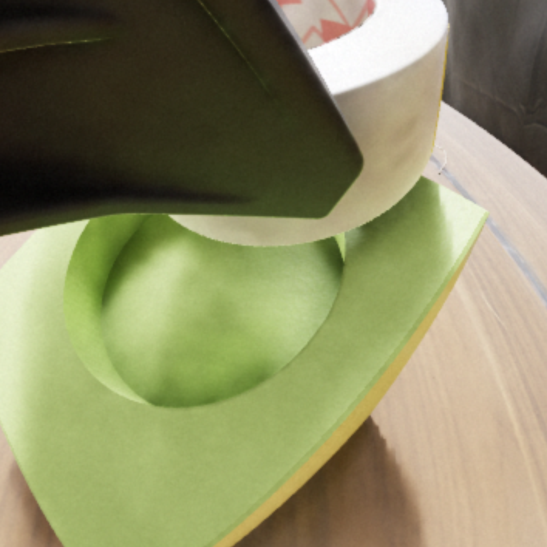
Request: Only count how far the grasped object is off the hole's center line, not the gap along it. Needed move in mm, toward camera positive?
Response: 15.7 mm

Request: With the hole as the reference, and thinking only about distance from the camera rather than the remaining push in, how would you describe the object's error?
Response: Further from the camera than the target

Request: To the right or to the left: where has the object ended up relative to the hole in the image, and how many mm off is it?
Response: To the right, 31.0 mm

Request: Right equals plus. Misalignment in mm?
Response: 31.0 mm
